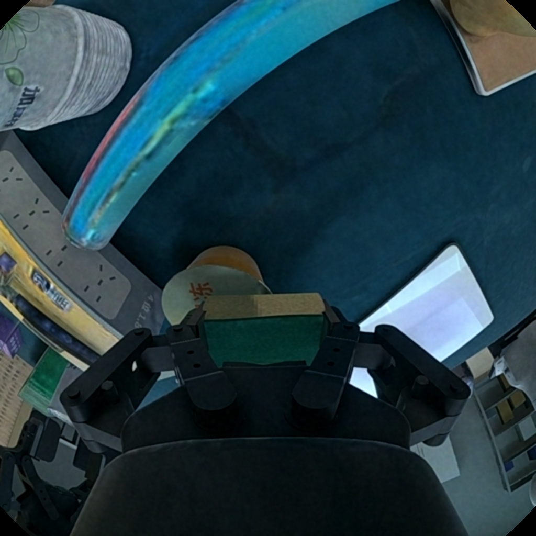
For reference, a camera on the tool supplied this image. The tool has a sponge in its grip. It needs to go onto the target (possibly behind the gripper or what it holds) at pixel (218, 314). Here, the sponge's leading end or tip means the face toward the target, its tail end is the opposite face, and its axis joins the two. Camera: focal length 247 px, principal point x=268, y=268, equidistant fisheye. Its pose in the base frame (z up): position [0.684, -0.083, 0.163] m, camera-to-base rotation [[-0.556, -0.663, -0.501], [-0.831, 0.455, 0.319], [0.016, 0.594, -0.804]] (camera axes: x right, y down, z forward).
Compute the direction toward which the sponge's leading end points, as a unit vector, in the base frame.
[-0.16, 0.13, -0.98]
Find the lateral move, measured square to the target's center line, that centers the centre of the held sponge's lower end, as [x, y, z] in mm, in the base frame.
[46.6, 8.8, 0.0]
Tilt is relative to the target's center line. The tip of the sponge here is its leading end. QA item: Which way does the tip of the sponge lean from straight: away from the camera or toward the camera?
The tip leans 12° away from the camera.
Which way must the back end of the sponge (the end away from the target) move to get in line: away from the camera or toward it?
Away from the camera
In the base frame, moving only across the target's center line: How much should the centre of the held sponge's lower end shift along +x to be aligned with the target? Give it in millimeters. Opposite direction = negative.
46.6
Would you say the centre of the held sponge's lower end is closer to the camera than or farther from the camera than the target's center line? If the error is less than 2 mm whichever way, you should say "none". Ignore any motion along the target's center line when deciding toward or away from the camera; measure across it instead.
Farther
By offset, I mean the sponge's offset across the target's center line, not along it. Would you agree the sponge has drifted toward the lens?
No
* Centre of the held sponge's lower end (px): x=267, y=356
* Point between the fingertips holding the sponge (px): x=263, y=315
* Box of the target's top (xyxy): [161, 265, 277, 348]
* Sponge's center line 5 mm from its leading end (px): x=267, y=361
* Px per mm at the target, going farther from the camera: 1.0
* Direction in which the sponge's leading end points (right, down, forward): [-0.03, -0.42, 0.91]
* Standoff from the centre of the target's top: 12.6 mm
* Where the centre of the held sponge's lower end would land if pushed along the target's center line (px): x=266, y=343
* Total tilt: 12 degrees
